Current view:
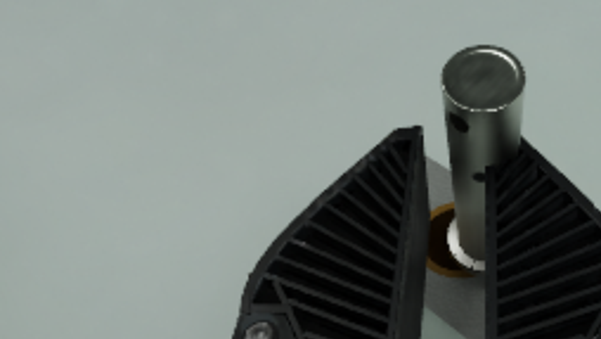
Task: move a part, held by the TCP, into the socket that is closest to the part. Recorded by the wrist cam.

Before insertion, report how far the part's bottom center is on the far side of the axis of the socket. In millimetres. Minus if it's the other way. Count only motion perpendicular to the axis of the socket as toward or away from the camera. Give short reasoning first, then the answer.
Bottom at (485, 241), socket at (461, 238)
Gap along the axis ≈ 3.6 mm
Pushed straight in, it lands at (485, 249)
Its miss has a component of 12.3 px closer to the camera
Scale that way ≈ 3.13 px/mm
Offset = 12.3 / 3.13 = 3.9 mm
Answer: -3.9
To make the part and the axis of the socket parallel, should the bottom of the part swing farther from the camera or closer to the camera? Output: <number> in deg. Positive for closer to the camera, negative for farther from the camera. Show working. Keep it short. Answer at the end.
Bottom at (485, 241)
50 mm back along its center line: (483, 127)
If it were straight, that would be at (481, 86)
The difference has a component of 36.9 px closer to the camera
At about 3.74 px/mm, that's 36.9 / 3.74 = 9.9 mm
Its rear end leans asin(9.9 / 50) = 11° that way, so its bottom points farther from the camera
Answer: 11
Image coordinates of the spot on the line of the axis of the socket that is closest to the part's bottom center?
(460, 229)
